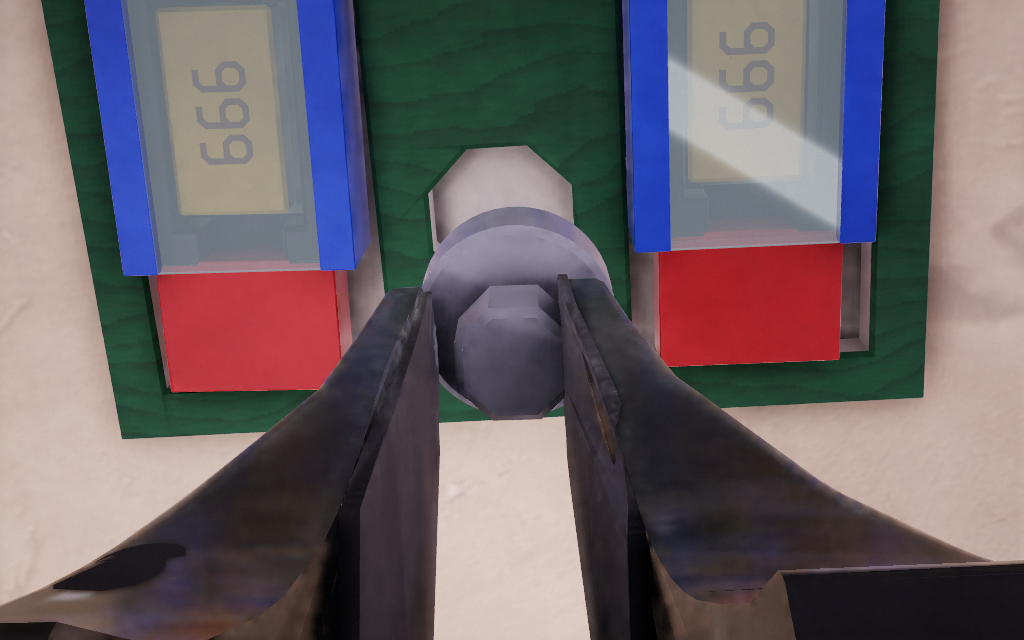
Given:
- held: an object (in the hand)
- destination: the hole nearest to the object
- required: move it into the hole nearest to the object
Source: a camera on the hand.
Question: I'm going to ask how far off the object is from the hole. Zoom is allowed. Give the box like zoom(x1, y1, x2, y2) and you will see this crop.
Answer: zoom(340, 0, 840, 500)
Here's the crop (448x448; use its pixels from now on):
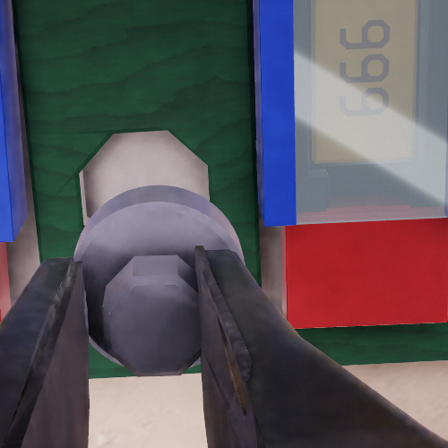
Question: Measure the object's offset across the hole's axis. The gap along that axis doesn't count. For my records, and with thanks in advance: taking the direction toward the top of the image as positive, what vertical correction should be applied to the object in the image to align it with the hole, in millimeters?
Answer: -8.1 mm
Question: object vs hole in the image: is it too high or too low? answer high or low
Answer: high
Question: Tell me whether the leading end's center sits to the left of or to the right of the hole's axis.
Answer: right
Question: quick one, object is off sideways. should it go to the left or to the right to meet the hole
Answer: to the left
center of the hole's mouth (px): (144, 196)
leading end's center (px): (158, 266)
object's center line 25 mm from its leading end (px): (157, 321)
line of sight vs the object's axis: 17°
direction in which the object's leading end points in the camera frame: [0.01, -0.31, 0.95]
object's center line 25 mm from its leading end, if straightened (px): (154, 322)
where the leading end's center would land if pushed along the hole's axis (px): (167, 161)
